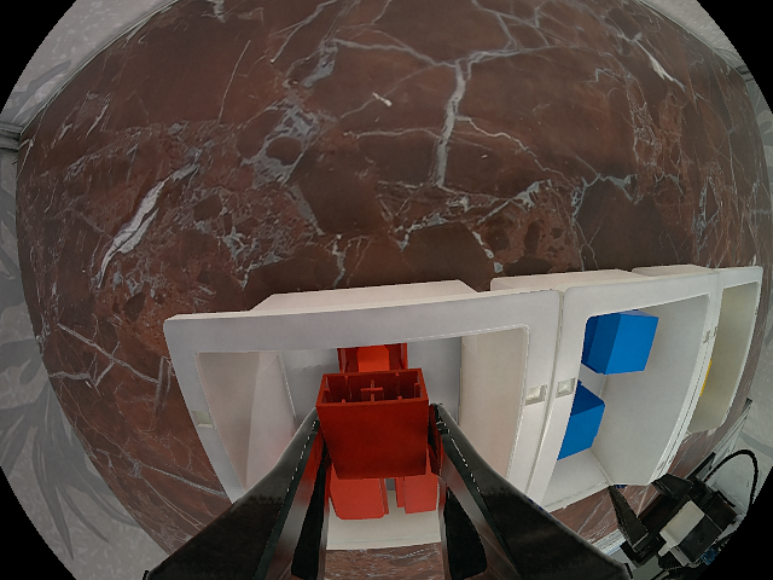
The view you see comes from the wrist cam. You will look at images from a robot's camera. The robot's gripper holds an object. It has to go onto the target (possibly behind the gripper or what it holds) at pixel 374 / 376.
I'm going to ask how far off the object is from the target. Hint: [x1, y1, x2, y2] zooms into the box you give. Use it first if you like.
[290, 270, 500, 480]
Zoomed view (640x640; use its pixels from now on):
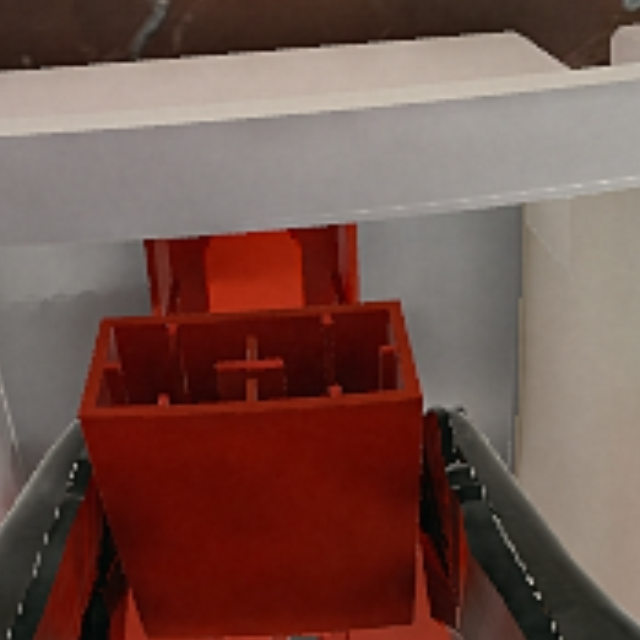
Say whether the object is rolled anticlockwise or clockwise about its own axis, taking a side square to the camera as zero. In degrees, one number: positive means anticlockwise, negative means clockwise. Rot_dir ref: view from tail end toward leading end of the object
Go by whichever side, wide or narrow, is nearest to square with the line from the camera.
4
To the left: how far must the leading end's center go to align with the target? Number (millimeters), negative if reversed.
0.3
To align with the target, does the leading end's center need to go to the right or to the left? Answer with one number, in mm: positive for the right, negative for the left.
-0.3
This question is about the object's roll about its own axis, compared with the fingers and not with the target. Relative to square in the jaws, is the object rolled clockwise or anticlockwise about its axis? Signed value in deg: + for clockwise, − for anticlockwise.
-2
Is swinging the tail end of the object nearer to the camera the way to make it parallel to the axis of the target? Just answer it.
Yes
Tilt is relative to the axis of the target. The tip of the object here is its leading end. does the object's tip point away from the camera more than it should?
no
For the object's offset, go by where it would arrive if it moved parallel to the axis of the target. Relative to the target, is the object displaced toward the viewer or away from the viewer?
Toward the viewer
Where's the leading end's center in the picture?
(264, 438)
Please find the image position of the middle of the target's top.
(257, 325)
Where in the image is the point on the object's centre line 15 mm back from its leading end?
(265, 535)
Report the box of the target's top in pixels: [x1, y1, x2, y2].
[135, 168, 365, 456]
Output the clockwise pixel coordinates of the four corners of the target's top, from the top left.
(135, 183), (356, 168), (365, 443), (170, 456)
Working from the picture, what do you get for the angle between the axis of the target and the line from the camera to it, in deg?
27 degrees
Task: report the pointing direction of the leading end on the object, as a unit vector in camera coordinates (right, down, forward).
[-0.04, -0.35, 0.94]
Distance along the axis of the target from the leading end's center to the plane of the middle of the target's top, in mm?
34.9 mm
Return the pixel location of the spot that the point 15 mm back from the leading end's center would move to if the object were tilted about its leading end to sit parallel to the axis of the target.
(267, 518)
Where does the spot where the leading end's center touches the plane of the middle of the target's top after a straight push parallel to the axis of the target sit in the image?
(258, 309)
